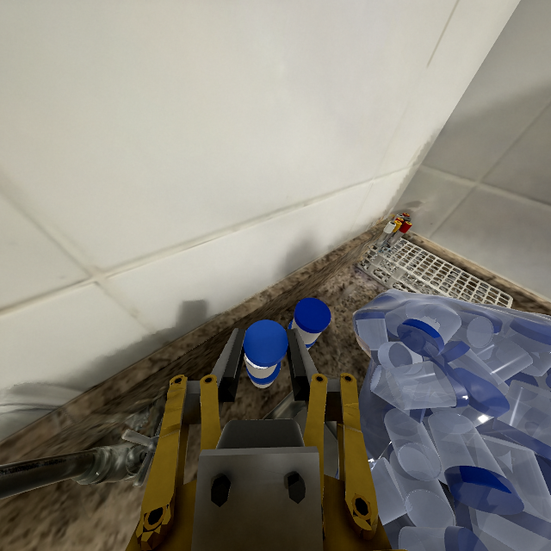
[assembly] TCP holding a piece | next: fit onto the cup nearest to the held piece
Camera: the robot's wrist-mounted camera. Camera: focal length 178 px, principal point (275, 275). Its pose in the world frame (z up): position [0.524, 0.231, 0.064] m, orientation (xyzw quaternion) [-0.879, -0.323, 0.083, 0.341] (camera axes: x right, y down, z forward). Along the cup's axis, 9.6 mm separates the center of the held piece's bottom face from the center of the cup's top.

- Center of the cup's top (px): (262, 347)
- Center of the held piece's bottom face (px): (265, 343)
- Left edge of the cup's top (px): (243, 346)
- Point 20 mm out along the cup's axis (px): (262, 340)
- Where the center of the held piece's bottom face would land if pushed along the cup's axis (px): (265, 347)

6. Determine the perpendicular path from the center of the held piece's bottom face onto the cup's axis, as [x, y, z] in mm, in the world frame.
[-2.4, -2.5, 0.0]

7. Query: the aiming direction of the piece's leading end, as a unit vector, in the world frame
[0.05, -0.03, -1.00]

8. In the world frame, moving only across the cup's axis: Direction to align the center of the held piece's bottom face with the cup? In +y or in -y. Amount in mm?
3 mm -y
